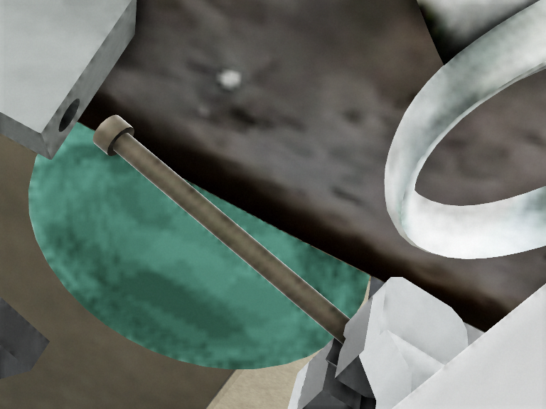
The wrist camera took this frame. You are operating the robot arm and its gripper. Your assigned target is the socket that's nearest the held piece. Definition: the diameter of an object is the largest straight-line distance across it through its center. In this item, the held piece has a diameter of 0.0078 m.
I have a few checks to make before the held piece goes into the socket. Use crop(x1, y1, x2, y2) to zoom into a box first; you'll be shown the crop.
crop(0, 20, 270, 290)
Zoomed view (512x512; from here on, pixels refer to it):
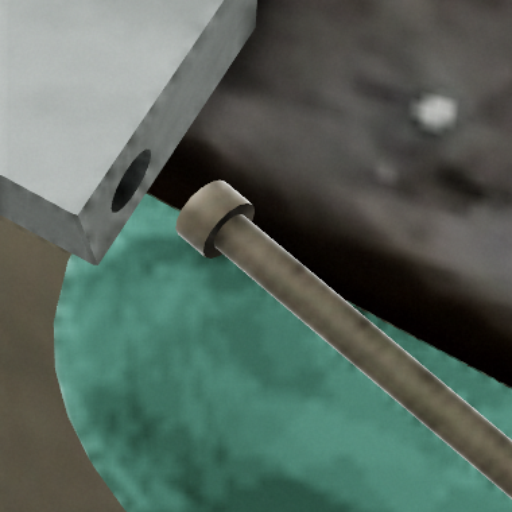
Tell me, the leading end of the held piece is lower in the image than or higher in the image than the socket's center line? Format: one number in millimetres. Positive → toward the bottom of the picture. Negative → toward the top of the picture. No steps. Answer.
-1.2
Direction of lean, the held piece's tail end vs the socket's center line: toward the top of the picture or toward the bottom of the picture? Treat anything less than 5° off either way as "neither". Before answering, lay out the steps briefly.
Leading end at [201, 208]
30 mm back along its center line: [402, 376]
If it were straight, that would be at [434, 336]
The difference has a component of 49.7 px toward the bottom of the picture
At about 8.86 px/mm, that's 49.7 / 8.86 = 5.6 mm
Its tail end leans asin(5.6 / 30) = 11° that way, so its leading end points toward the top of the picture
Final answer: down
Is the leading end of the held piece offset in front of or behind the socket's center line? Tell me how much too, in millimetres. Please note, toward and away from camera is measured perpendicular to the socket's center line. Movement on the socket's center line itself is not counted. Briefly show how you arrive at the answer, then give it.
Leading end at [201, 208], socket at [131, 180]
Gap along the axis ≈ 10.3 mm
Pushed straight in, it lands at [118, 161]
Its miss has a component of 20.7 px toward the viewer
Scale that way ≈ 2.3 px/mm
Offset = 20.7 / 2.3 = 9.0 mm
Final answer: 9.0 mm in front
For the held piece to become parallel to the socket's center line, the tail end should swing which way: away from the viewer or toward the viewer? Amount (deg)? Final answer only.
14° away
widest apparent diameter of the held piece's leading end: 70 px
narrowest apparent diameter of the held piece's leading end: 30 px
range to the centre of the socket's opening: 13.8 cm
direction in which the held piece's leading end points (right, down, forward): [-0.77, -0.63, 0.12]
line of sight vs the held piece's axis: 66°
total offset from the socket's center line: 9.1 mm
